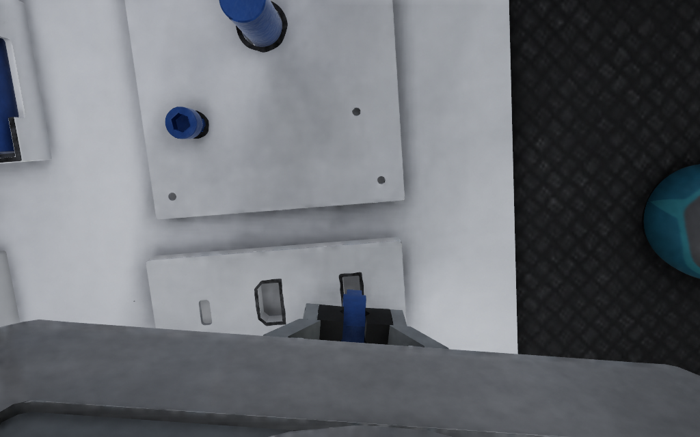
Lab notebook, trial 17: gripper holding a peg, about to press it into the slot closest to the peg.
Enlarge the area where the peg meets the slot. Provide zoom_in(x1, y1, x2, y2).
zoom_in(280, 260, 380, 360)
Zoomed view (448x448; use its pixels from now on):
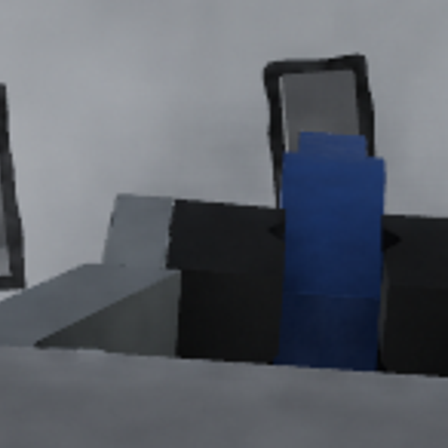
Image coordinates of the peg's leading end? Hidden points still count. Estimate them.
(325, 224)
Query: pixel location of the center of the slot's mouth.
(323, 166)
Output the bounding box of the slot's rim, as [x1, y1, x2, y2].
[278, 69, 368, 261]
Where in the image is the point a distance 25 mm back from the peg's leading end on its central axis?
(325, 347)
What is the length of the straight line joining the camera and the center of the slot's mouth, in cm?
21.5 cm
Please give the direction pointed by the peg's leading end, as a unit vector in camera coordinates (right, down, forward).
[0.01, -0.22, 0.98]
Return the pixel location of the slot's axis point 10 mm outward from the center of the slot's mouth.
(324, 200)
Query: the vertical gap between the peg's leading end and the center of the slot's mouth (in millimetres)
12 mm
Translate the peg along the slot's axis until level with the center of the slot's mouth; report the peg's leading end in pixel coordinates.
(324, 181)
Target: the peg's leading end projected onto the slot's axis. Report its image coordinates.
(324, 207)
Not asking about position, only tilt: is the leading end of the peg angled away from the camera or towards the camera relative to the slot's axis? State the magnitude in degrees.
Towards, 3.5°
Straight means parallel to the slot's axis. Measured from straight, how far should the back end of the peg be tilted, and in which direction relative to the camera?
3.5°, toward the camera
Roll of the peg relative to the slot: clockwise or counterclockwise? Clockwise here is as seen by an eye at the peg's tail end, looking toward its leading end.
Clockwise
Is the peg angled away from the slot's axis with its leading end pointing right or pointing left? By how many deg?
Right, 0.6°
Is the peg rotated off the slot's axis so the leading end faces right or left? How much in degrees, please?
Right, 0.6°
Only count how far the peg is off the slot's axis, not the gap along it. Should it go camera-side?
Yes.
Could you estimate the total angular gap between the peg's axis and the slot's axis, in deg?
3.5°
